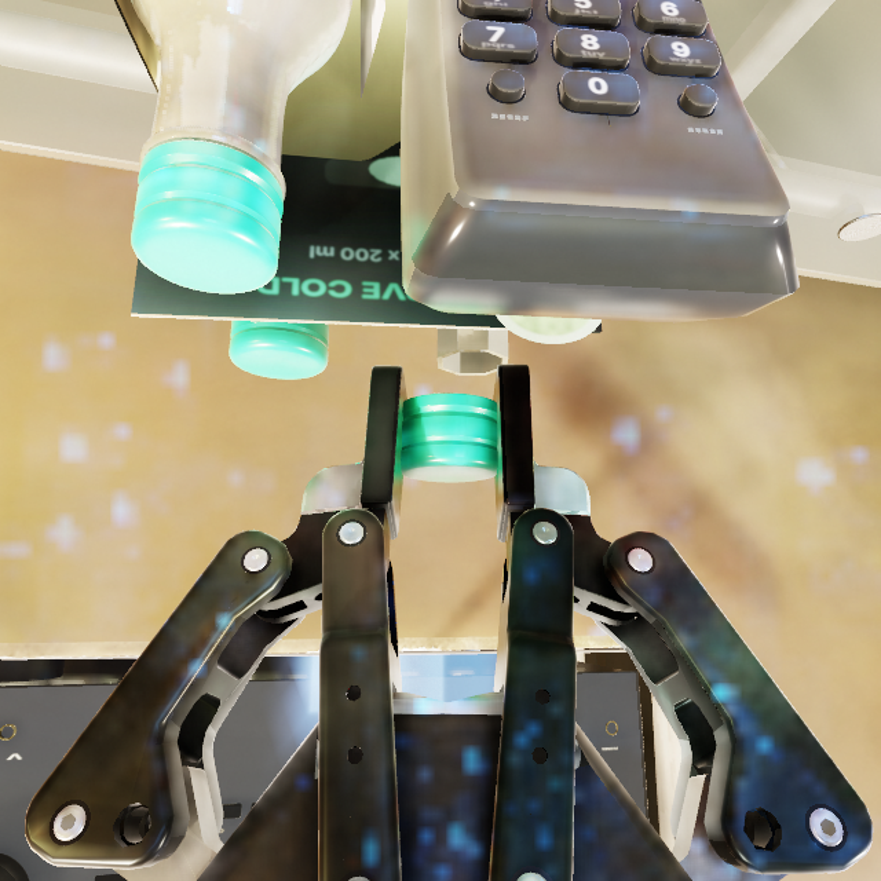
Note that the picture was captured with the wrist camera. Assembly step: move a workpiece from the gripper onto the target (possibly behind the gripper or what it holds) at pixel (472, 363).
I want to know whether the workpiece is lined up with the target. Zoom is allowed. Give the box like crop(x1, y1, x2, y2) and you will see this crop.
crop(310, 270, 600, 560)
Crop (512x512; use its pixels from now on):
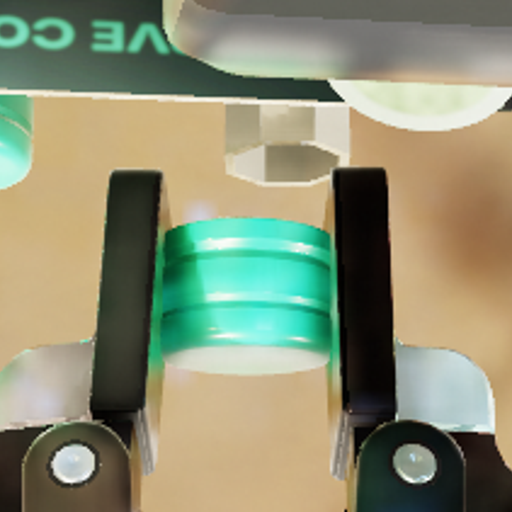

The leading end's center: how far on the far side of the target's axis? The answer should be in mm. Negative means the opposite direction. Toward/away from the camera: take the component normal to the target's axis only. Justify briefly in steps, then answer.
Leading end at (246, 243), target at (286, 164)
Gap along the axis ≈ 16.6 mm
Pushed straight on, it lands at (246, 133)
Its miss has a component of 31.4 px nearer to the camera
Scale that way ≈ 2.54 px/mm
Offset = 31.4 / 2.54 = 12.4 mm
Answer: -12.4

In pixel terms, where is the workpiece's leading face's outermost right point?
(337, 243)

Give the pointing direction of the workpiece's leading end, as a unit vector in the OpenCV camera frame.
[0.01, -0.97, 0.24]

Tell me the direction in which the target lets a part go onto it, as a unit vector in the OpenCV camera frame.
[0.01, -0.97, 0.24]
